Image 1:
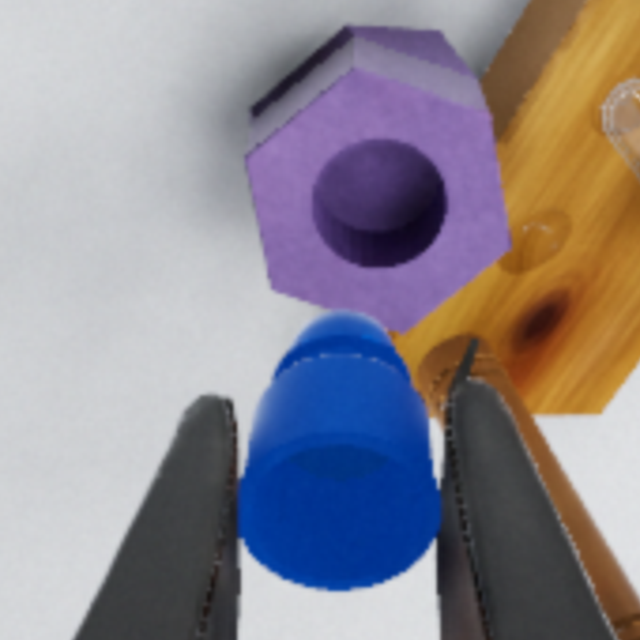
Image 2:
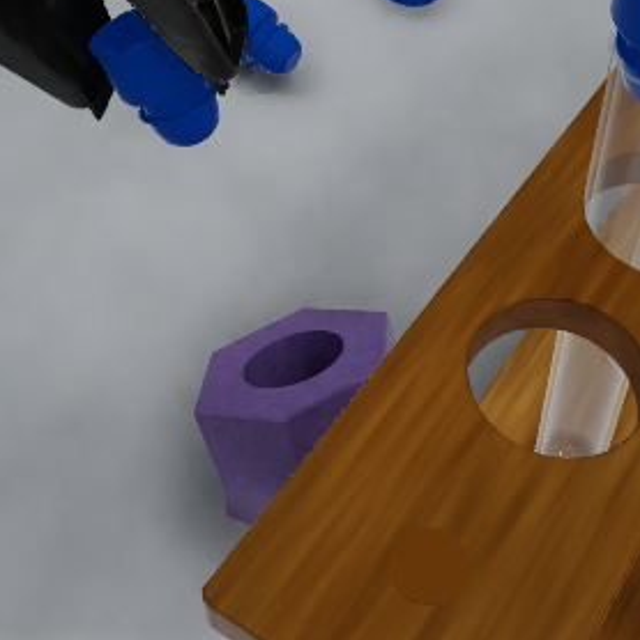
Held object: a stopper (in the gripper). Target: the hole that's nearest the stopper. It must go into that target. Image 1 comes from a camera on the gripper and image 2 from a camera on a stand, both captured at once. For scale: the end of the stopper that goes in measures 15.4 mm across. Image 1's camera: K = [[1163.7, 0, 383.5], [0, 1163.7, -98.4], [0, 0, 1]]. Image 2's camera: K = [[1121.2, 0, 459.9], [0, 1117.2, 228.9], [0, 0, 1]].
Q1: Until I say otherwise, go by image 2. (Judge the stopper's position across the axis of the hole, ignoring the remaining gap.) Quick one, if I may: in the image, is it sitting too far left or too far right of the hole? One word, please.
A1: left
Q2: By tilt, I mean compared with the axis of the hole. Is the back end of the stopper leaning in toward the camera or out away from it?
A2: toward
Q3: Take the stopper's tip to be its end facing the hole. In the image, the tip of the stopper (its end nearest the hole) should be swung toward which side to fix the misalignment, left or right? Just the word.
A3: left
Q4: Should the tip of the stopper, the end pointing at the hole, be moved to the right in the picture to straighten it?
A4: No
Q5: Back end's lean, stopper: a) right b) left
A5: b
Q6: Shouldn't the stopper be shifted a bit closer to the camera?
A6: Yes
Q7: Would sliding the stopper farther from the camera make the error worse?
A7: Yes
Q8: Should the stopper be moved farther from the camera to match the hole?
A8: No
